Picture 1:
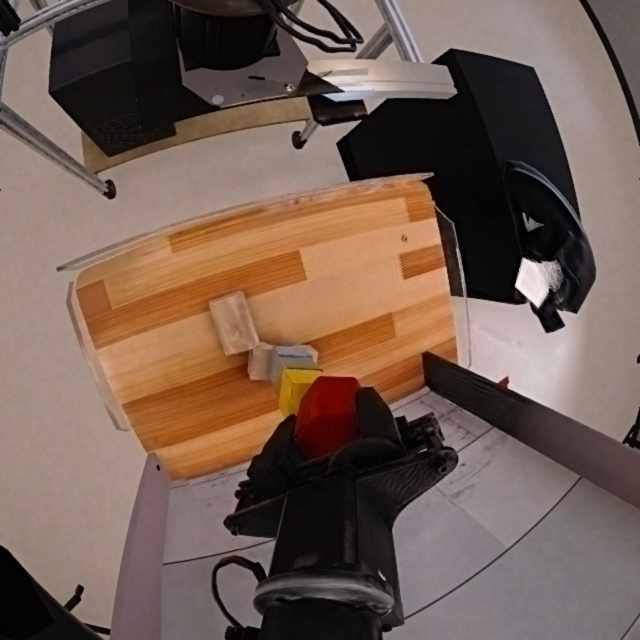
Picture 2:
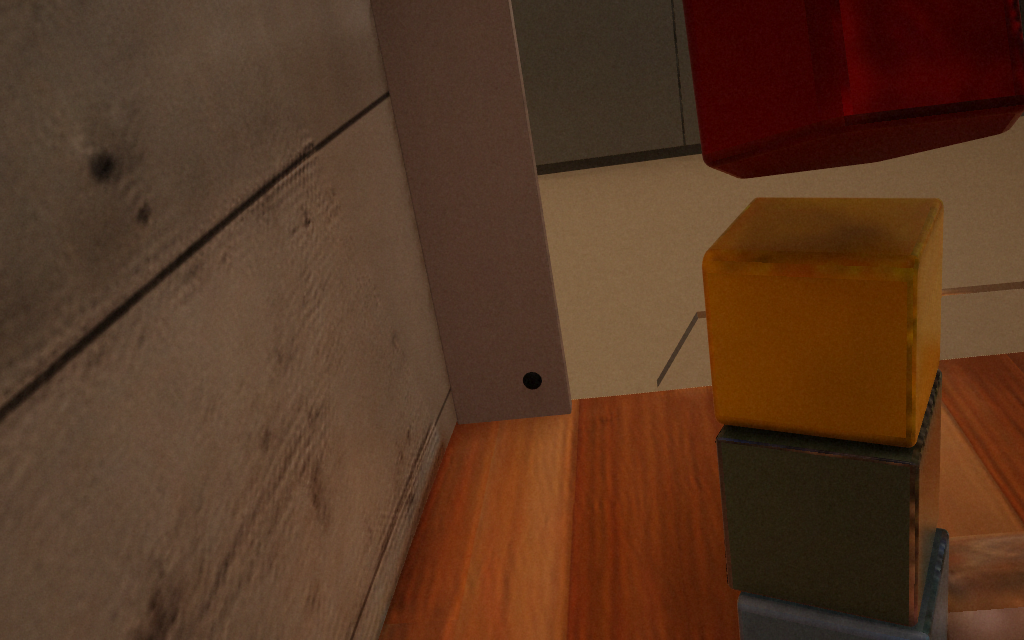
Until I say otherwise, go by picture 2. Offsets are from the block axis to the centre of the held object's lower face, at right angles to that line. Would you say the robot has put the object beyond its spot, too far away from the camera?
No
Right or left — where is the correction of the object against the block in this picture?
Left
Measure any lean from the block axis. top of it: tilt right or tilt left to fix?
right
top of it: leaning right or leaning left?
left
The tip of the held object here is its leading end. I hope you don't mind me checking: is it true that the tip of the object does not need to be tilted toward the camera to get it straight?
Yes
